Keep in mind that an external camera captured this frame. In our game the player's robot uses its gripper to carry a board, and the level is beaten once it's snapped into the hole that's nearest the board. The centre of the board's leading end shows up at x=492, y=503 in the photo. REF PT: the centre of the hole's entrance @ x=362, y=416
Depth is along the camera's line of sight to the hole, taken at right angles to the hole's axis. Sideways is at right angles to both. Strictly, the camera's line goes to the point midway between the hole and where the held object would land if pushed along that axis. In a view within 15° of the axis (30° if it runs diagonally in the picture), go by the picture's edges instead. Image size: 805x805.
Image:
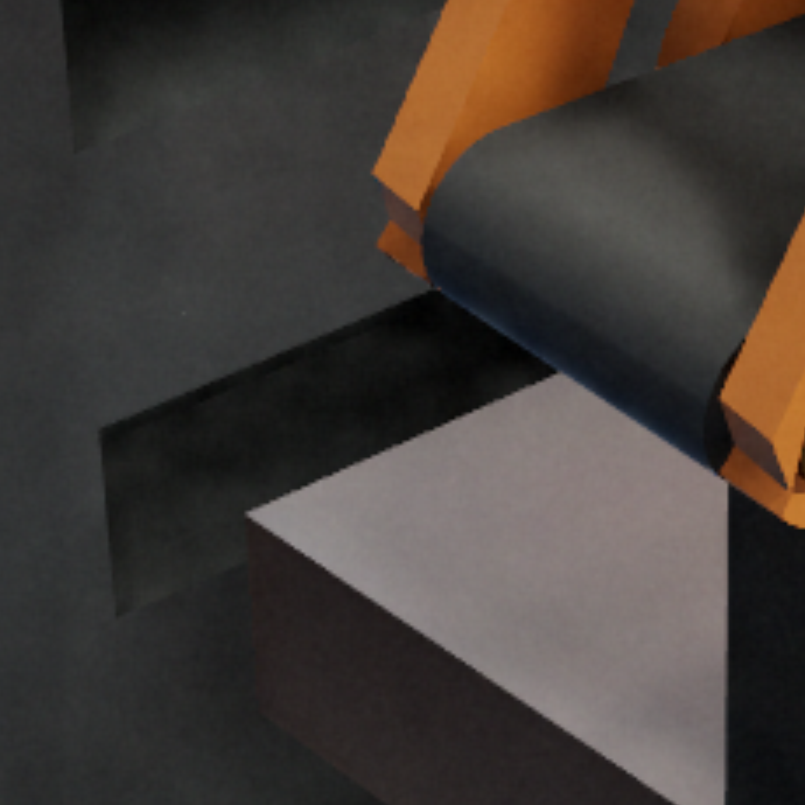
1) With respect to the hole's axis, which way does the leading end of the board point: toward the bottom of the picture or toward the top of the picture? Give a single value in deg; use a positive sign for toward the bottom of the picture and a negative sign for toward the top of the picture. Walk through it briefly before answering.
Leading end at x=492, y=503
20 mm back along its center line: x=671, y=615
If it were straight, that would be at x=654, y=642
The difference has a component of 32.2 px toward the top of the picture
At about 14.02 px/mm, that's 32.2 / 14.02 = 2.3 mm
Its back end leans asin(2.3 / 20) = 7° that way, so its leading end points toward the bottom of the picture
Answer: 7

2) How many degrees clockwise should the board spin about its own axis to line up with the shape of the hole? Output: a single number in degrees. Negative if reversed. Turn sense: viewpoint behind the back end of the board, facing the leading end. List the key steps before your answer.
Across its leading end, its midline runs from x=251, y=613 to x=721, y=398
Matched to the hole, that would run from x=252, y=627 to x=721, y=384
So it's rolled about 3° clockwise
Answer: -3

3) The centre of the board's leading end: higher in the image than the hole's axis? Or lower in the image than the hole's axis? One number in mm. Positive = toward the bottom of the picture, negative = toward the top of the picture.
-1.5

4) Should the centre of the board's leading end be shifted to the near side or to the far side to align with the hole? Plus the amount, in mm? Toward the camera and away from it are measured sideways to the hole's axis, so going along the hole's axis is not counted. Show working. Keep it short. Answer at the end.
Leading end at x=492, y=503, hole at x=362, y=416
Gap along the axis ≈ 14.8 mm
Pushed straight in, it lands at x=382, y=407
Its miss has a component of 8.9 px to the far side
Scale that way ≈ 8.8 px/mm
Offset = 8.9 / 8.8 = 1.0 mm
Answer: 1.0 mm to the near side

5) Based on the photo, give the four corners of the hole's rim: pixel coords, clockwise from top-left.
x=98, y=429, x=606, y=216, x=607, y=403, x=115, y=618

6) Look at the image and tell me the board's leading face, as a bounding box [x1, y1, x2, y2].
[244, 300, 721, 711]

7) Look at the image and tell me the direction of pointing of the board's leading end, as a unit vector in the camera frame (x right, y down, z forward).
[-0.53, -0.39, 0.75]

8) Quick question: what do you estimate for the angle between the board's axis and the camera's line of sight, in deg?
49

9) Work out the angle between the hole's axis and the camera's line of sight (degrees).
47

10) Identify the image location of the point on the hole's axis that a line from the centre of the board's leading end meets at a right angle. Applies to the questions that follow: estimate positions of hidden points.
x=472, y=512

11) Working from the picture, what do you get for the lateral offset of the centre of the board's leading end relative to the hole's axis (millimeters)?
1.8
